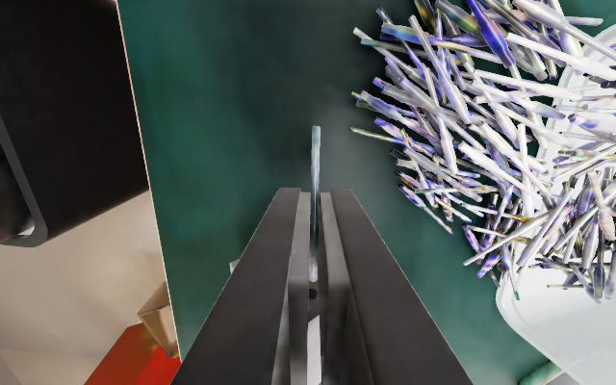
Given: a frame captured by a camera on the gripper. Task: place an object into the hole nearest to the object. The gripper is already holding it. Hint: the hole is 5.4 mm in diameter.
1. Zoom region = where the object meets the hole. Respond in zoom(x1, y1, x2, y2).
zoom(210, 190, 380, 360)
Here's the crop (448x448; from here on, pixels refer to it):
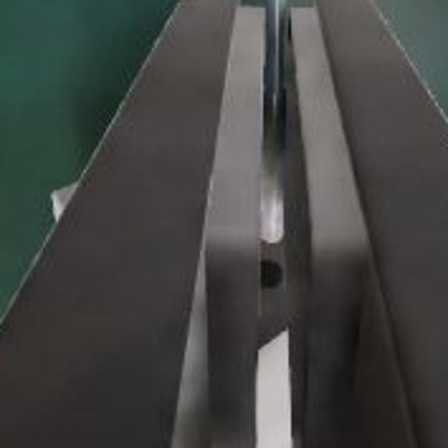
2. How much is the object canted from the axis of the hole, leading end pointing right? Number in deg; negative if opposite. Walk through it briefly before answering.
Leading end at (271, 235)
30 mm back along its center line: (275, 23)
If it were straight, that would be at (280, 30)
The difference has a component of 5.2 px left
At about 8.75 px/mm, that's 5.2 / 8.75 = 0.6 mm
Its rear end leans asin(0.6 / 30) = 1° that way, so its leading end points right
=> +1
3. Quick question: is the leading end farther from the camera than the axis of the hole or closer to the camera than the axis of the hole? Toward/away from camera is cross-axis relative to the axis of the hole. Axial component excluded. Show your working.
Leading end at (271, 235), hole at (267, 273)
Gap along the axis ≈ 16.4 mm
Pushed straight in, it lands at (267, 322)
Its miss has a component of 48.8 px closer to the camera
Scale that way ≈ 5.72 px/mm
Offset = 48.8 / 5.72 = 8.5 mm
=> closer
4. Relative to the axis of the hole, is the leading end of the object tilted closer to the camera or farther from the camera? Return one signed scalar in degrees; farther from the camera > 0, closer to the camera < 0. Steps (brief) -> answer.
Leading end at (271, 235)
30 mm back along its center line: (275, 23)
If it were straight, that would be at (280, 30)
The difference has a component of 8.0 px farther from the camera
At about 3.58 px/mm, that's 8.0 / 3.58 = 2.2 mm
Its rear end leans asin(2.2 / 30) = 4° that way, so its leading end points closer to the camera
=> -4
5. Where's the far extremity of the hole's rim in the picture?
(267, 260)
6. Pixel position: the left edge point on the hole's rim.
(250, 272)
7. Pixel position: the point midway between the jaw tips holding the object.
(274, 105)
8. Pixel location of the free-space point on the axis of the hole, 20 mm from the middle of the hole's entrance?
(271, 171)
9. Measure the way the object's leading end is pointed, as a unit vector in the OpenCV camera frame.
[-0.01, 0.95, 0.31]
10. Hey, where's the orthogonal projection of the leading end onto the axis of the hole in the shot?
(270, 191)
